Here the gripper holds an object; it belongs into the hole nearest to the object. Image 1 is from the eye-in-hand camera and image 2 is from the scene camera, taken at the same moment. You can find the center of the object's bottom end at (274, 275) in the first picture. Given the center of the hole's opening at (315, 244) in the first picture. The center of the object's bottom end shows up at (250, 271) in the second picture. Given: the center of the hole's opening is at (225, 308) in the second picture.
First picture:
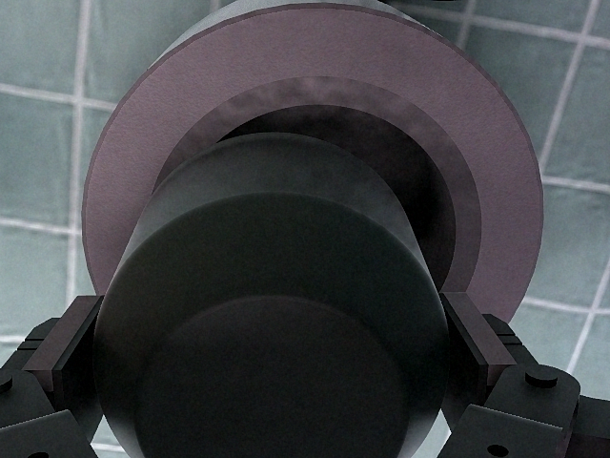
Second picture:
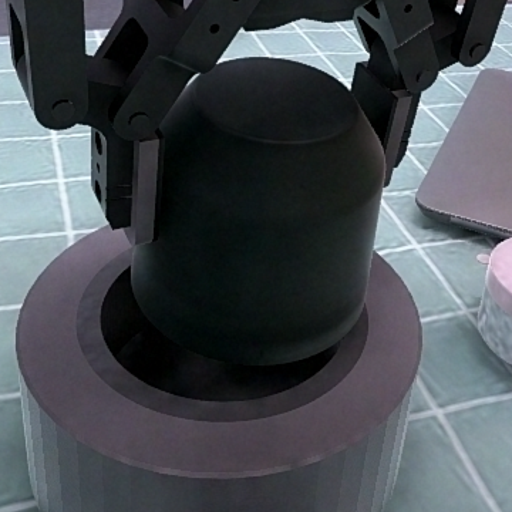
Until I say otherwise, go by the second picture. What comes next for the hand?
Swing the object's tail end 3° to the left and 6° further from the camera, pivoting on its leading end. Shift the object 0.0073 m to the left and 0.0100 m nearer to the camera. Then push it straight in.
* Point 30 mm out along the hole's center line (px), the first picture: (322, 299)
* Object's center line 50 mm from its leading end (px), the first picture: (273, 368)
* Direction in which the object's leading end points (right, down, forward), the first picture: [-0.04, -0.30, 0.95]
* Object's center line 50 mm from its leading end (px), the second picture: (268, 145)
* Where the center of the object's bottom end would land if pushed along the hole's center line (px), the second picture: (249, 289)
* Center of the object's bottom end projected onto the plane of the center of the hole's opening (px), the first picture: (274, 263)
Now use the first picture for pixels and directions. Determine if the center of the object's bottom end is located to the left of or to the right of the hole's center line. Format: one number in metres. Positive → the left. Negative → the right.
0.0114
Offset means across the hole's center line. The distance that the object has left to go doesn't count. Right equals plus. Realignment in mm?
11.4 mm
